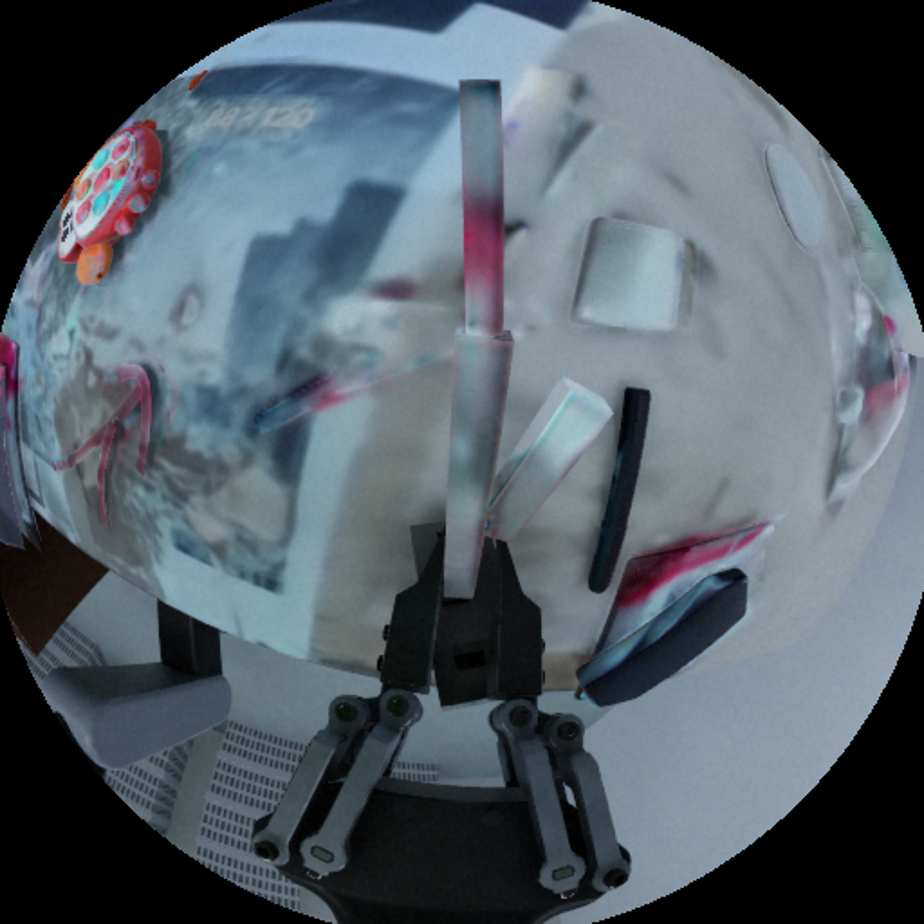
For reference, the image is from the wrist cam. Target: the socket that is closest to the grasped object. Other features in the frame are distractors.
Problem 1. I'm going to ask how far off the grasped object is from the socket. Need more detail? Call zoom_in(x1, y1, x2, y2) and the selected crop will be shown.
zoom_in(360, 460, 550, 650)
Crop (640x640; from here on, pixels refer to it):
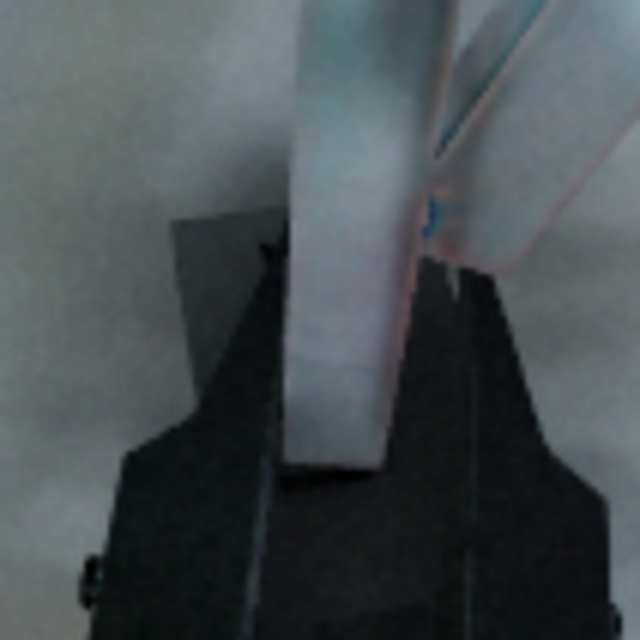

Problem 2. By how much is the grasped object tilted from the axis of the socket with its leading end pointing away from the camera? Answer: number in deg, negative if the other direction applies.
-7

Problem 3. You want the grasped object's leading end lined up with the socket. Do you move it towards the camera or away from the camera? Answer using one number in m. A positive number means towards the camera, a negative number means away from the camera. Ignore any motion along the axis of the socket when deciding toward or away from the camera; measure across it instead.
0.0005

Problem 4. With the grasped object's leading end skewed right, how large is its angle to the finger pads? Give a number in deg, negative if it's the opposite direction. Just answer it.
1

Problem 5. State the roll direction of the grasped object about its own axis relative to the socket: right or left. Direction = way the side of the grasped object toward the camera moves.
left

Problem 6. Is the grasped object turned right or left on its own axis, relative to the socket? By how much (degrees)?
left, 14°

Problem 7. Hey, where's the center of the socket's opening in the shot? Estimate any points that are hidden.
[331, 444]

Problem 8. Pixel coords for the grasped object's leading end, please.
[333, 434]

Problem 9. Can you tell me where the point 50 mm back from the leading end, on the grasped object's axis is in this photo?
[354, 110]

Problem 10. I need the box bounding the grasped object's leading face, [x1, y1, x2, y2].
[281, 402, 382, 468]

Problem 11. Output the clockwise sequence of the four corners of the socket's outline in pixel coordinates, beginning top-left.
[266, 415], [379, 396], [399, 473], [281, 494]

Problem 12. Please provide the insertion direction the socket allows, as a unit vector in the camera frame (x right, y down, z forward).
[-0.04, 0.71, 0.70]

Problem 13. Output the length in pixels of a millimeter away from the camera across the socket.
8.0

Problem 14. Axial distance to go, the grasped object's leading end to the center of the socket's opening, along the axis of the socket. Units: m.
0.0016 m

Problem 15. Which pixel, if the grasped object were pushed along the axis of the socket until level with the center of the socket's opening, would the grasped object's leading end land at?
[332, 440]
